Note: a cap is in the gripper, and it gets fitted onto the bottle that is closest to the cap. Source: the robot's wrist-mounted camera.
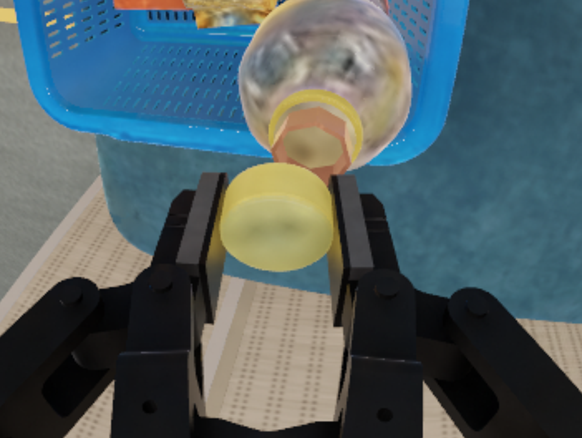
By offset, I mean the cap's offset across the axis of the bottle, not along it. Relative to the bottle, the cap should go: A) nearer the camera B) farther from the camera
A

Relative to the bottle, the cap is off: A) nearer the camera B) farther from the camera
B

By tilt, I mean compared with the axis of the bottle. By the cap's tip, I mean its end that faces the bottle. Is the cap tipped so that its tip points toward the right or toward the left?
Its tip points toward the left.

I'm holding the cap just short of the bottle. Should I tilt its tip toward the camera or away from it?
Away from the camera.

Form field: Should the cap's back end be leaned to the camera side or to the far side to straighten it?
The back end should be leaned 4° to the camera side.

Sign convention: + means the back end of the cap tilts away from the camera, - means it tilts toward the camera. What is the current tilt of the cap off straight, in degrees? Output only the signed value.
+4

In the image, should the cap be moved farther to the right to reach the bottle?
Yes
